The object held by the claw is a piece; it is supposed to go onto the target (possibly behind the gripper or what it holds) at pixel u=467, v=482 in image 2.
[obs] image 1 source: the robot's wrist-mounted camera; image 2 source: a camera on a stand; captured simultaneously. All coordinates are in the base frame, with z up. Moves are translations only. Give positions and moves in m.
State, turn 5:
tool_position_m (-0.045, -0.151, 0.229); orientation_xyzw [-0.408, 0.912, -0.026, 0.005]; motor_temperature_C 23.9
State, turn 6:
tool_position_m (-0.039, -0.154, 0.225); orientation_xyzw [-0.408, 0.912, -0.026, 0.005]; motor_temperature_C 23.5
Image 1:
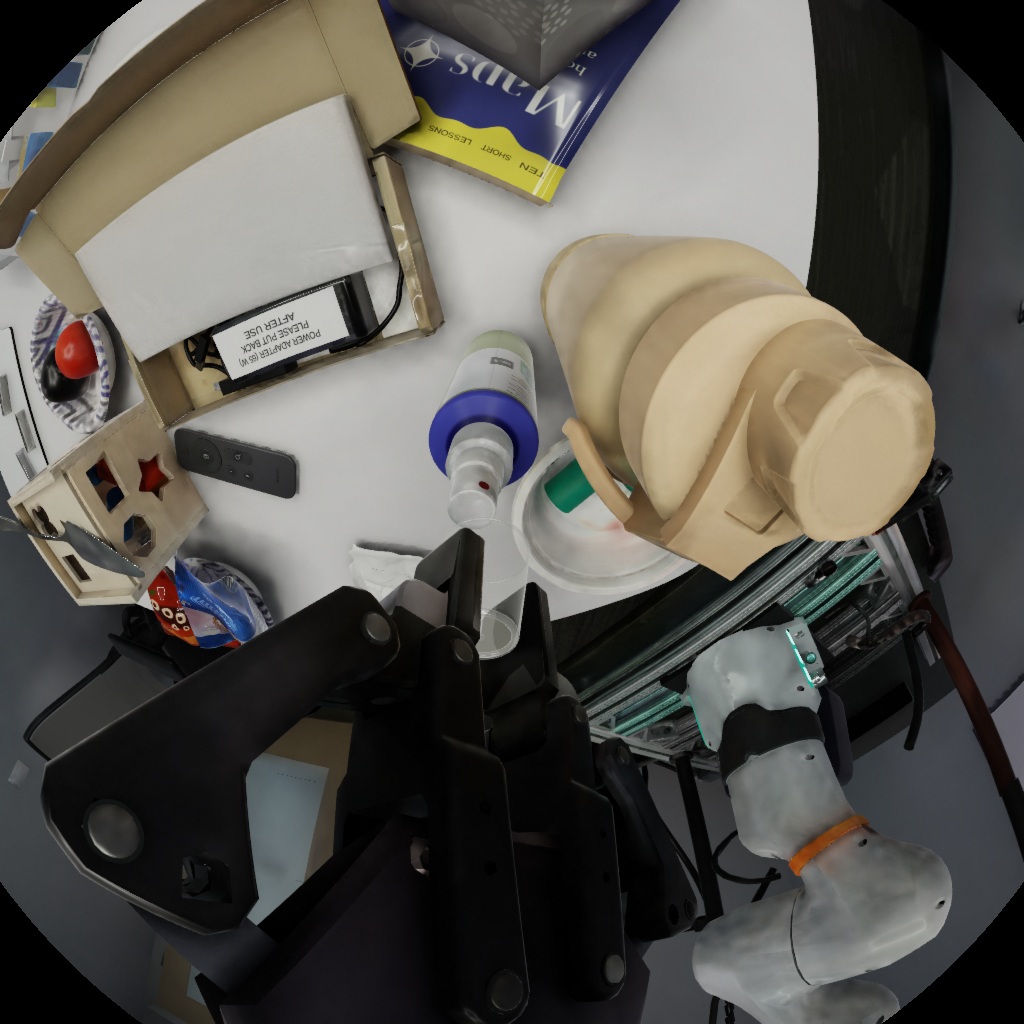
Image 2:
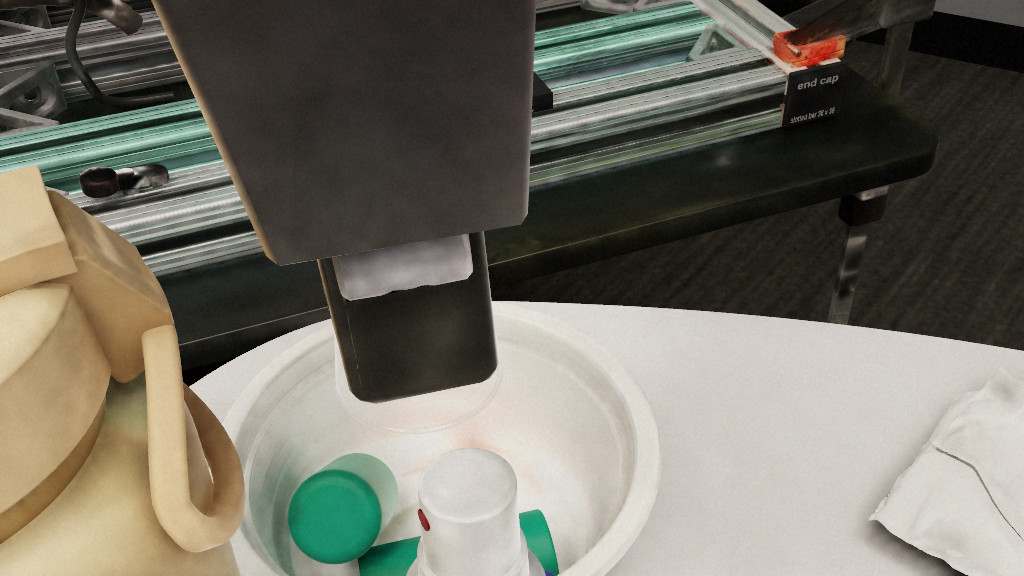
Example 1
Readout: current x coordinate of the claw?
-0.039 m

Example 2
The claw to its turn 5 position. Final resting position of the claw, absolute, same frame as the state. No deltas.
(-0.045, -0.151, 0.229)
